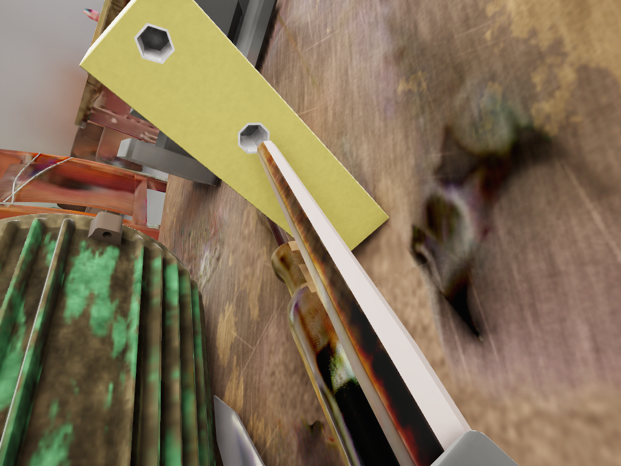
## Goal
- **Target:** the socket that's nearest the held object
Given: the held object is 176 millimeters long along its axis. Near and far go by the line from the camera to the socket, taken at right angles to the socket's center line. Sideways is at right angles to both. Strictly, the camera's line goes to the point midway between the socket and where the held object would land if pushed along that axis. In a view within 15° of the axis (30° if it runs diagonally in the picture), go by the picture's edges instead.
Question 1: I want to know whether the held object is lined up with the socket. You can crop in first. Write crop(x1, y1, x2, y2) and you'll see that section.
crop(180, 80, 350, 250)
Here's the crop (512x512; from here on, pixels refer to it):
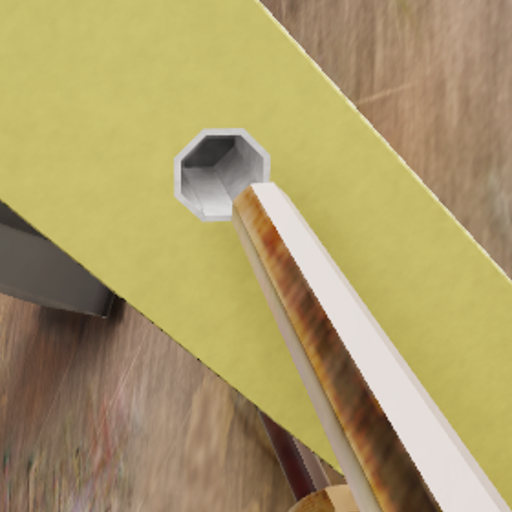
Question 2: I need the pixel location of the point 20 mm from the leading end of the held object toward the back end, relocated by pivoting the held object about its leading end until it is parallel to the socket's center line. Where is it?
(312, 299)
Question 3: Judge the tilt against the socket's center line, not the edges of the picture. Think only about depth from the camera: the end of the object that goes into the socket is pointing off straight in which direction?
Toward the camera
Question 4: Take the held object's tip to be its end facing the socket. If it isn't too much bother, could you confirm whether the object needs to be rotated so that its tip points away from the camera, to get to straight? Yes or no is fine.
Yes
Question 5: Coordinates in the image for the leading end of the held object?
(259, 207)
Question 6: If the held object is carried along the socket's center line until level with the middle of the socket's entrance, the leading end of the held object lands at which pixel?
(223, 146)
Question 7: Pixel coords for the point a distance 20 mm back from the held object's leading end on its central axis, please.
(332, 337)
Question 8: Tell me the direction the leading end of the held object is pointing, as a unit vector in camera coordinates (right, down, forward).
[-0.39, -0.69, 0.61]
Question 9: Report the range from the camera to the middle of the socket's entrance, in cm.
13.8 cm
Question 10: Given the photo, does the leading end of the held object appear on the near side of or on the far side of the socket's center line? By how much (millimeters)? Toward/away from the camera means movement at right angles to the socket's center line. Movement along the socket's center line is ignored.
near side, 3 mm
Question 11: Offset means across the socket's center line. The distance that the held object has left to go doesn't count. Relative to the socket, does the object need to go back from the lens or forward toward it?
Back from the lens, 3 mm.
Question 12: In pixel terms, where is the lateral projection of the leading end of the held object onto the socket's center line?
(257, 239)
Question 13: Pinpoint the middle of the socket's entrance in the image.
(222, 175)
